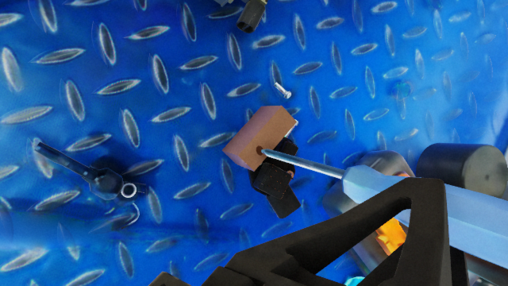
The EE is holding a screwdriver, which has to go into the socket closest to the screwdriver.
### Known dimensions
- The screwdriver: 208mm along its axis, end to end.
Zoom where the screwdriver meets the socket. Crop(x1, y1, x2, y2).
crop(220, 90, 320, 190)
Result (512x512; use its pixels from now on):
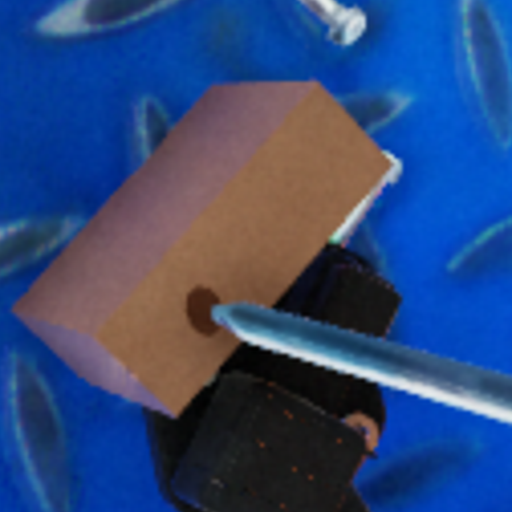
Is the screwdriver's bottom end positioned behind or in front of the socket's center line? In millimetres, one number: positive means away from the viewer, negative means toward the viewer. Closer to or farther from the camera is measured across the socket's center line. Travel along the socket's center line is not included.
0
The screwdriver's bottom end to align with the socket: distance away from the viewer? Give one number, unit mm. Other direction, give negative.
0
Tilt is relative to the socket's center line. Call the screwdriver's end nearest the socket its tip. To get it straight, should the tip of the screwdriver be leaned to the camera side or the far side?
Lean it 6.7° to the far side.
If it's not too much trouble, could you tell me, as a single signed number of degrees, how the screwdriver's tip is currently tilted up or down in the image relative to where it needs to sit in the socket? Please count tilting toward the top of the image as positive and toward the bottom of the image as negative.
+2.7°
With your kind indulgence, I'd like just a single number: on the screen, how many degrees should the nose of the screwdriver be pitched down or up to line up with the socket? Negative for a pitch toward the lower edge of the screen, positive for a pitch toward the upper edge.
-2.7°
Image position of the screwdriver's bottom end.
x=217, y=312
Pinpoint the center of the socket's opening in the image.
x=204, y=311
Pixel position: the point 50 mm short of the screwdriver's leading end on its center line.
x=420, y=384
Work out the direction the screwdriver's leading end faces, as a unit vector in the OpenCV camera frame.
[-0.45, -0.15, 0.88]
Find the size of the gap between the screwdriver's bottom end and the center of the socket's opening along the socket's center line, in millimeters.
5 mm
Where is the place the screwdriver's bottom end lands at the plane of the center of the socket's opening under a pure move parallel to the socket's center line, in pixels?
x=204, y=309
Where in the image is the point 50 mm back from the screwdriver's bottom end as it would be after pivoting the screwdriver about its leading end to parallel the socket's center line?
x=384, y=354
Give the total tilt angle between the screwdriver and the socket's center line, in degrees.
7.2°
